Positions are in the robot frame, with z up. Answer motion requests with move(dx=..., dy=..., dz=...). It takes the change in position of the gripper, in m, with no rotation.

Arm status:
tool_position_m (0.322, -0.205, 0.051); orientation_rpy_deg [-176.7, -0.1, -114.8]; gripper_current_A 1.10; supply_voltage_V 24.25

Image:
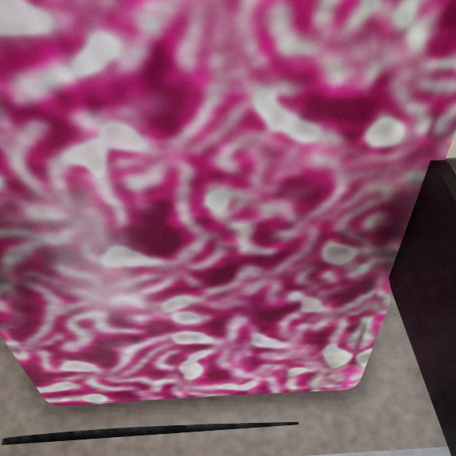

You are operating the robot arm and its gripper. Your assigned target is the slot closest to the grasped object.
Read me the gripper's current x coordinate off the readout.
0.322
